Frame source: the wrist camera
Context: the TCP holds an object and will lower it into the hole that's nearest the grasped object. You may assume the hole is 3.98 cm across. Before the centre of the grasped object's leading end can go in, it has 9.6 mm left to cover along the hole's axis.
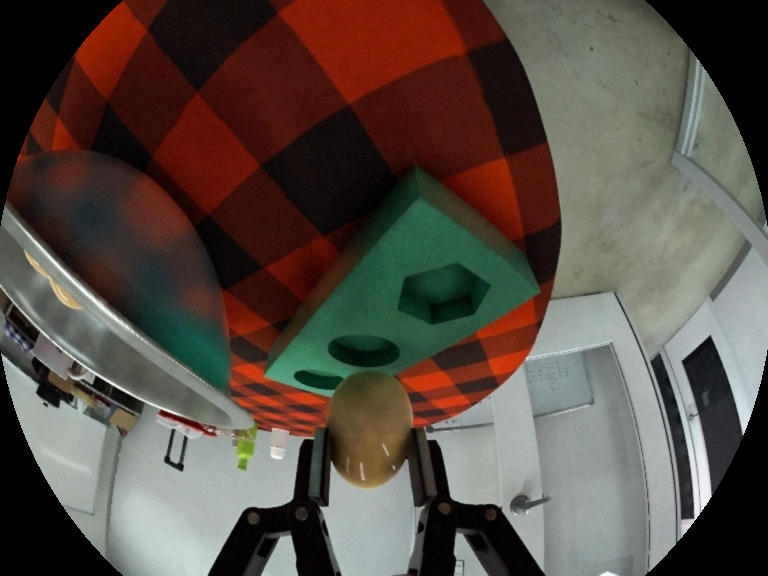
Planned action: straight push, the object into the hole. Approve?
Not yet. Tilt the object's tail end 19° nearer to the camera, pivoting on its leading end. Move the object 5.6 mm to the left. Then push it straight in.
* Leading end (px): (373, 369)
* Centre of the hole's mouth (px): (363, 352)
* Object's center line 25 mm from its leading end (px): (370, 416)
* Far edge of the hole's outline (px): (363, 367)
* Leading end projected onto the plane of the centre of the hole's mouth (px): (373, 353)
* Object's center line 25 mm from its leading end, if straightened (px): (370, 415)
